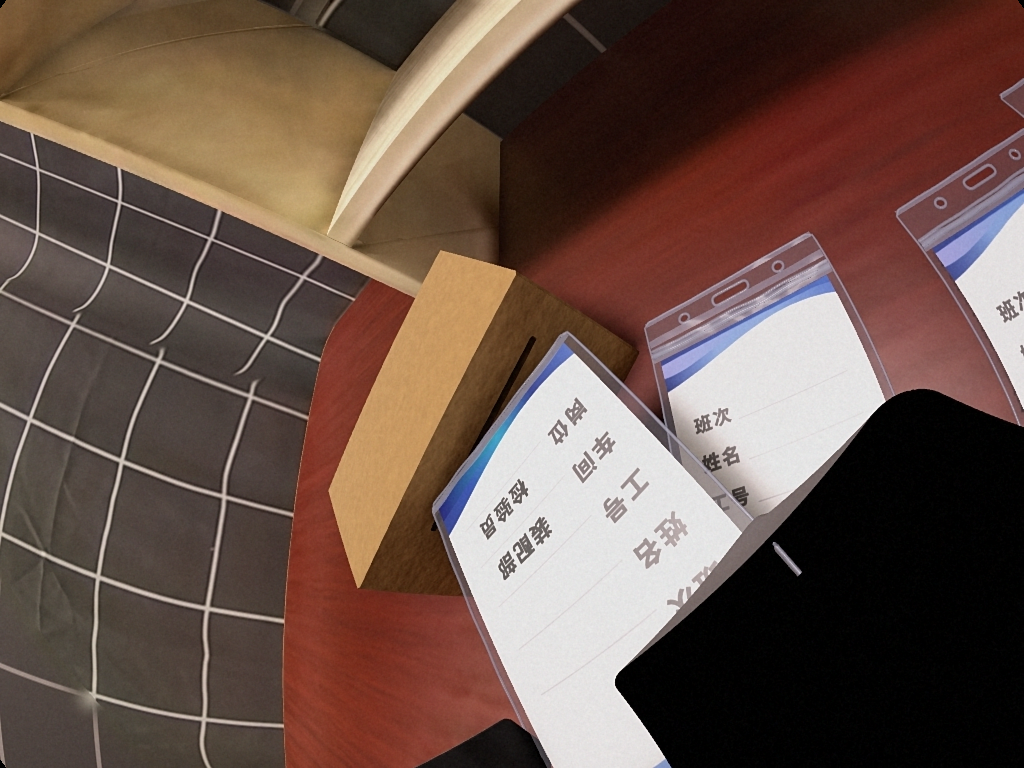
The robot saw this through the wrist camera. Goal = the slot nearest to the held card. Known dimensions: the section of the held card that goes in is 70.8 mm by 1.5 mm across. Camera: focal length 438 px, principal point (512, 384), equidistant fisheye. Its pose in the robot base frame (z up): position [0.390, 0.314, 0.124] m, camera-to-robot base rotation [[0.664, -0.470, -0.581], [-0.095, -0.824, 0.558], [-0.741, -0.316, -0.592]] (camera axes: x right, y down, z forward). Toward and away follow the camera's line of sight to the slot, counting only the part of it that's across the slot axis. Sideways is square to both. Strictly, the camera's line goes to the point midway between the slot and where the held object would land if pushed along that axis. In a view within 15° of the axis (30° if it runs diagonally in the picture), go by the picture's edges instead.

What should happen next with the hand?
Swing the held card's back end 11° to the right and 6° toward the viewer, pivoting on its leading end. Move the held card 5.4 mm to the left and 6.6 mm away from the viewer. Then slide it straight in.

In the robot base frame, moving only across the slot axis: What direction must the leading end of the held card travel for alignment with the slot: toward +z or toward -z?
-z

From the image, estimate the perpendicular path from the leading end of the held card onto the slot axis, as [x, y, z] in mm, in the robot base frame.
[-5.9, -4.6, -4.0]

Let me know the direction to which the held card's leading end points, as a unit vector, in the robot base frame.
[-0.43, 0.90, 0.02]
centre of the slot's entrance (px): (479, 440)
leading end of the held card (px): (491, 426)
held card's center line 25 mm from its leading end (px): (527, 488)
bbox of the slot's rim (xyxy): [433, 336, 533, 531]
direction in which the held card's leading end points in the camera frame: [-0.39, -0.54, 0.74]
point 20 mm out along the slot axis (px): (510, 473)
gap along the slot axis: 7.5 mm
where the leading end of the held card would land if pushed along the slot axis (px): (480, 415)
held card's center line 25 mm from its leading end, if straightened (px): (537, 470)
